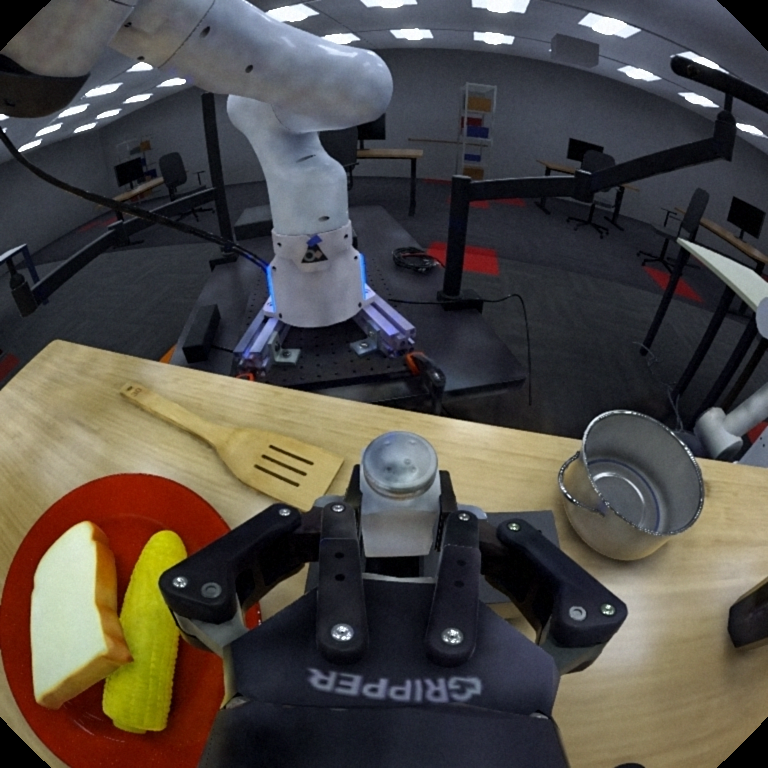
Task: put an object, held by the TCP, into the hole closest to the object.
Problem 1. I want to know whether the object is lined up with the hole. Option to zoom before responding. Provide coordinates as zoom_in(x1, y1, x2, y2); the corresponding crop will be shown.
zoom_in(290, 440, 510, 660)
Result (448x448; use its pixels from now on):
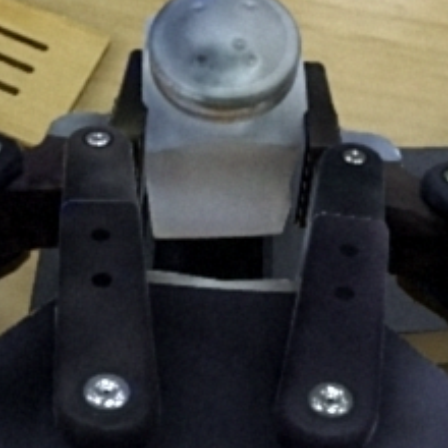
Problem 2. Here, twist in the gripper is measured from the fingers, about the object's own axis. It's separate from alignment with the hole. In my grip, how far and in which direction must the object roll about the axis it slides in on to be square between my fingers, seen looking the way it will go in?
6° clockwise
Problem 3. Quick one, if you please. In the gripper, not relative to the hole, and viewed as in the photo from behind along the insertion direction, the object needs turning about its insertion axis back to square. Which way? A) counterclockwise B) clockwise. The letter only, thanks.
B
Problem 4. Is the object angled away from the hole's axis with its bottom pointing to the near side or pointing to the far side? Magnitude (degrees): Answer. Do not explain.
0°
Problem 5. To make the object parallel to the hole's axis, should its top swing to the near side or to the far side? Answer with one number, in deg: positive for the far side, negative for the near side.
0
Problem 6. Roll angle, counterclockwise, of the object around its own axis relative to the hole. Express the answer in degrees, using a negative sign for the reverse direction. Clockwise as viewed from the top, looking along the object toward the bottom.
5
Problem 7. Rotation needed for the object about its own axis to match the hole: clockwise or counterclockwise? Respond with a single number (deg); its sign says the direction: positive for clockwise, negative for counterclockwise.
5
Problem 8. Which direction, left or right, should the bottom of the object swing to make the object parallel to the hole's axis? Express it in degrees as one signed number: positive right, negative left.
0
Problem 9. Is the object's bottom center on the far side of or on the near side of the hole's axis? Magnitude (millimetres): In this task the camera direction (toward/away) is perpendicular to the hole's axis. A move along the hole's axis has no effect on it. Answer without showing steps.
Far side, 17 mm
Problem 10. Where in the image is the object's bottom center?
(215, 178)
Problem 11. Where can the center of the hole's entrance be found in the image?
(209, 243)
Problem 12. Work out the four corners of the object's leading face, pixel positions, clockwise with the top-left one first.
(154, 124), (271, 121), (282, 235), (153, 239)
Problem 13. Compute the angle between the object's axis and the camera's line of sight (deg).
25°
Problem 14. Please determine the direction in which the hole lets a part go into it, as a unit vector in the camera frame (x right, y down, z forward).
[0.00, 0.75, 0.66]
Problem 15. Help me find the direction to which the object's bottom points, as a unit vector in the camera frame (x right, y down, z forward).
[0.00, 0.75, 0.66]
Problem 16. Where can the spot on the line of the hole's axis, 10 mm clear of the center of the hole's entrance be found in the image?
(209, 231)
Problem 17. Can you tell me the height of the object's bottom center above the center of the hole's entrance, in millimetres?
8 mm
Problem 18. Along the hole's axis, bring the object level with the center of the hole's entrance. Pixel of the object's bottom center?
(214, 190)
